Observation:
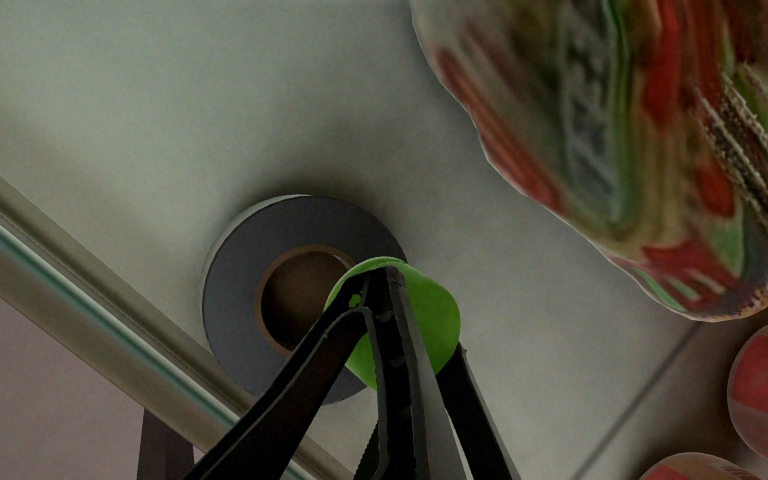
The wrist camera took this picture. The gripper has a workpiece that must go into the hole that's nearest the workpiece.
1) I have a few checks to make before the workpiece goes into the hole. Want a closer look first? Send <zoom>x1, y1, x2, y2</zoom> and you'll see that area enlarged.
<zoom>260, 180, 500, 420</zoom>
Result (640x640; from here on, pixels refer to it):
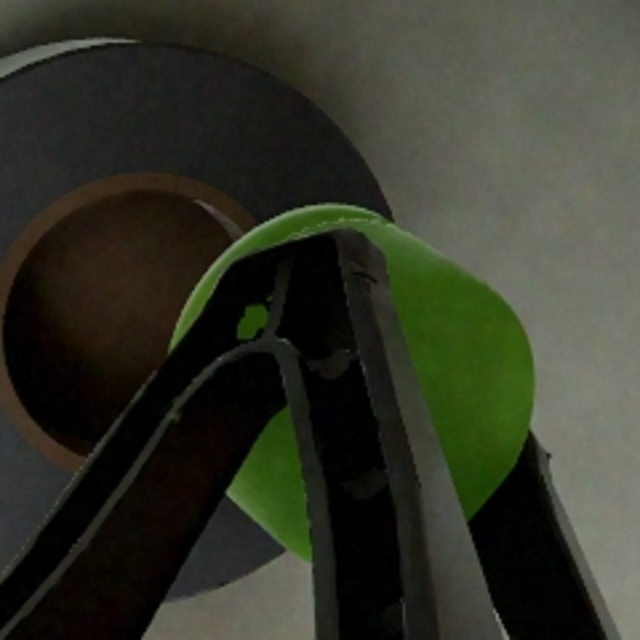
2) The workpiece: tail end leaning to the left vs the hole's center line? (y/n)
No
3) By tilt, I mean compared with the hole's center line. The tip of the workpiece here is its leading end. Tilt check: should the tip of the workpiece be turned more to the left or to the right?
right
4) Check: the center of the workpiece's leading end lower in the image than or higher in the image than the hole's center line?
Higher
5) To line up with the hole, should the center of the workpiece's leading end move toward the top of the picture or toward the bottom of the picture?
Down
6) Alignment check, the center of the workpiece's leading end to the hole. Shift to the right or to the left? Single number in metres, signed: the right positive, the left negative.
-0.0075
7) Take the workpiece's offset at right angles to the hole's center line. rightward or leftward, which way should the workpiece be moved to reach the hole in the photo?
leftward
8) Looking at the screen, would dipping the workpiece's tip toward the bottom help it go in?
Yes
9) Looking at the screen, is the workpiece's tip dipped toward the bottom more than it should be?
No
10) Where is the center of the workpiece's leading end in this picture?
(300, 348)
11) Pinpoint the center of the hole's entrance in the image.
(143, 328)
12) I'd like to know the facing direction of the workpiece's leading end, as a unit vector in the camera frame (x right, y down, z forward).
[-0.53, -0.31, 0.79]
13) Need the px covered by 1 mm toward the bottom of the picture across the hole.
8.6
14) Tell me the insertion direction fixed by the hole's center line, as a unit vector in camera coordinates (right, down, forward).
[-0.32, -0.08, 0.94]
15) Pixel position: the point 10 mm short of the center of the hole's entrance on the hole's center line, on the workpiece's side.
(163, 344)
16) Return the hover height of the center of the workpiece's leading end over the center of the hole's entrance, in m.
0.0360
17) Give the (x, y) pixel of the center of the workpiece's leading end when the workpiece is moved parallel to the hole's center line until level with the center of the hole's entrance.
(206, 290)
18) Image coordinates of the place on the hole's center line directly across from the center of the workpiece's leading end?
(225, 394)
